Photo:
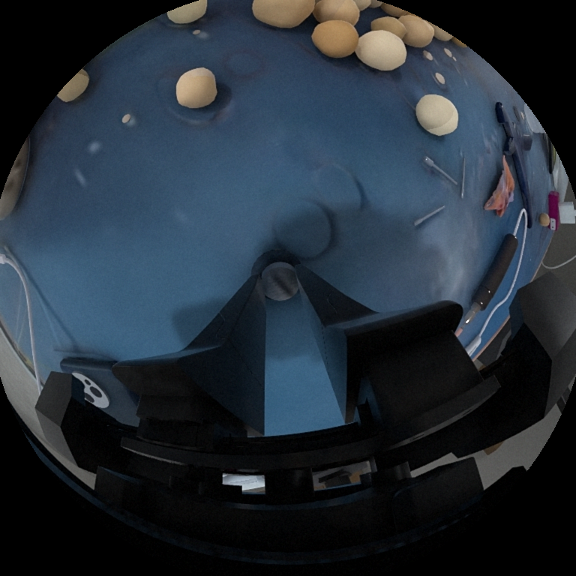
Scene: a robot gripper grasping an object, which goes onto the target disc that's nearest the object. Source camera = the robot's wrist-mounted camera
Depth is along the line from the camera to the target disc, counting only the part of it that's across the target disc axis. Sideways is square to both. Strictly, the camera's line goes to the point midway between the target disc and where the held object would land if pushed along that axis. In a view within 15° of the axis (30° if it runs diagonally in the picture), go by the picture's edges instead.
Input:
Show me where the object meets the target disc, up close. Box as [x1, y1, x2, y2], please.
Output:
[240, 210, 350, 320]
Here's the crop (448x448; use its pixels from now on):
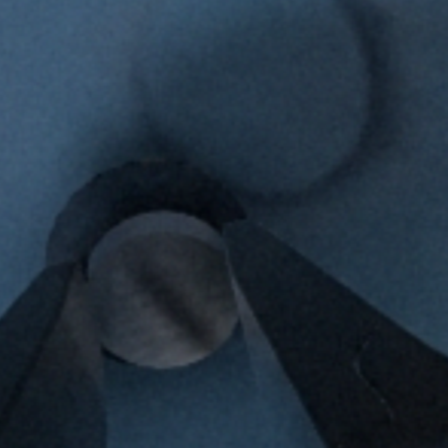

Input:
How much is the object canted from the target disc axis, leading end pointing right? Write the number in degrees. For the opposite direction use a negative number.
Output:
11
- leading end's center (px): (162, 280)
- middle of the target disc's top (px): (152, 267)
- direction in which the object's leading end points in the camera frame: [-0.06, -0.52, 0.85]
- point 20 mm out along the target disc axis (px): (177, 320)
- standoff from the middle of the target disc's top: 5.7 mm
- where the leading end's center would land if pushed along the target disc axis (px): (155, 266)
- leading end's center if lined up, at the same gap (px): (159, 280)
